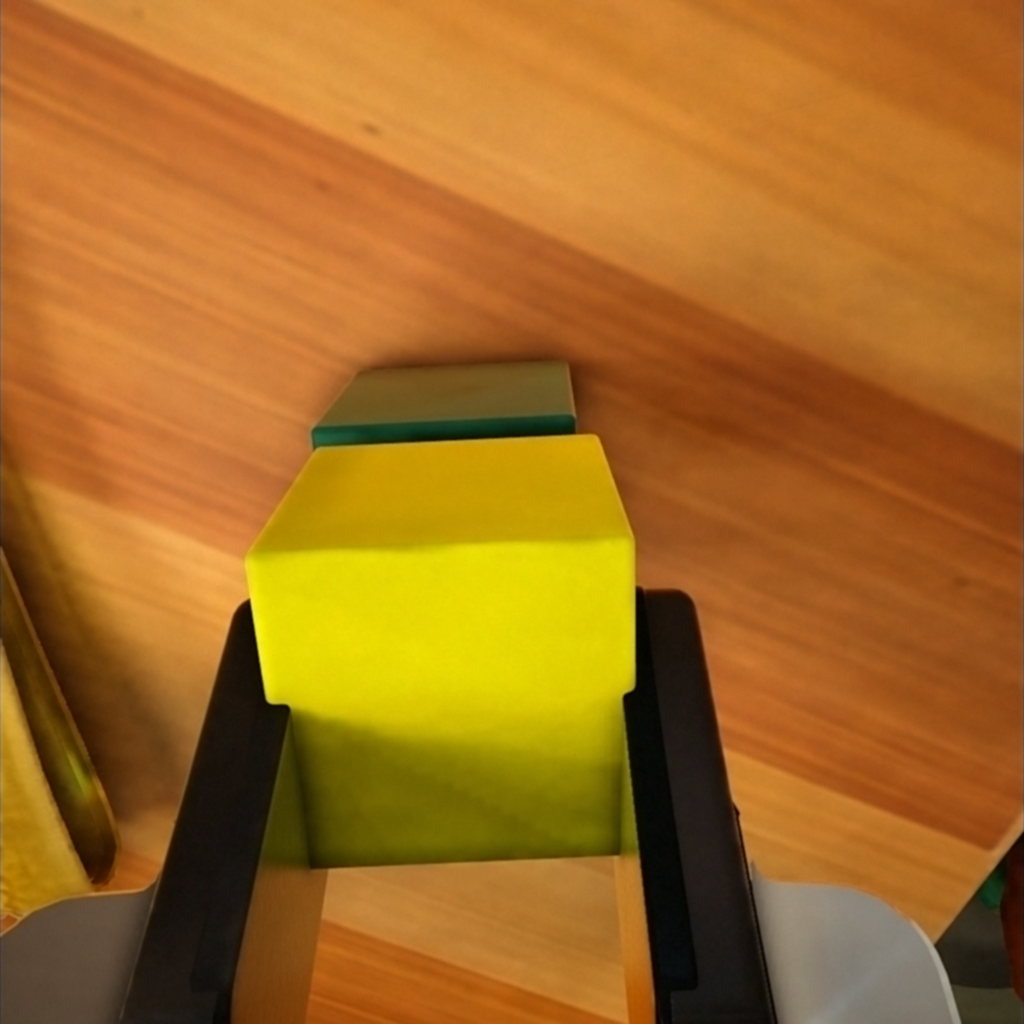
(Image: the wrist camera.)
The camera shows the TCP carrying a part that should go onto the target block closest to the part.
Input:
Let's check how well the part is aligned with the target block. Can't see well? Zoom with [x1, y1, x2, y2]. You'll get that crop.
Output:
[170, 210, 710, 750]
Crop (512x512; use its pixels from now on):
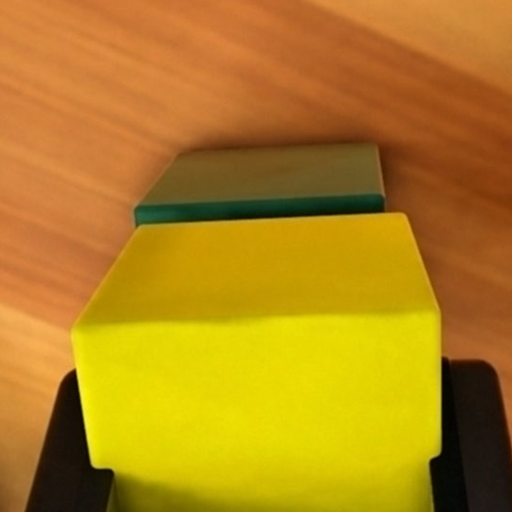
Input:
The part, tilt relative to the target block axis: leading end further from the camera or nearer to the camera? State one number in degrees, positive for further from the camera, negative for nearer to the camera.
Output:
1
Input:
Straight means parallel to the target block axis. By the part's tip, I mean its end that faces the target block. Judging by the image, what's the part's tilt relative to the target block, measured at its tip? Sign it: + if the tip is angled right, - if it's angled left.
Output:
-2°
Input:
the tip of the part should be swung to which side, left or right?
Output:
right
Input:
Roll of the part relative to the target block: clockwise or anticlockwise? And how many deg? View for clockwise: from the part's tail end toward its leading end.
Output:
0°
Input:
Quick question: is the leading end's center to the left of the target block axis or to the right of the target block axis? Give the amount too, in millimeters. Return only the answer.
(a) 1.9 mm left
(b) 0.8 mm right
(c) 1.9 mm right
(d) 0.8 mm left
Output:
c
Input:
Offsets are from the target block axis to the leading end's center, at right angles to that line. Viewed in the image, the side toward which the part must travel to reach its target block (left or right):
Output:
Left
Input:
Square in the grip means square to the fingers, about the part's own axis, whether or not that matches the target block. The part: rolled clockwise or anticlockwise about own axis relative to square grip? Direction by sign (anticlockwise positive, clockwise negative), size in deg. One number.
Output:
1
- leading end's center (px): (280, 341)
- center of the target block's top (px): (267, 318)
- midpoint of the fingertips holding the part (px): (282, 429)
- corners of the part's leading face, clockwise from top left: (137, 223), (406, 210), (410, 447), (165, 459)
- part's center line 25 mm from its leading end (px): (269, 454)
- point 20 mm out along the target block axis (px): (250, 397)
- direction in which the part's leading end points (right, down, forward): [-0.01, -0.34, 0.94]
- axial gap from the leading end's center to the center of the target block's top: 6.0 mm
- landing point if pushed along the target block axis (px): (283, 320)
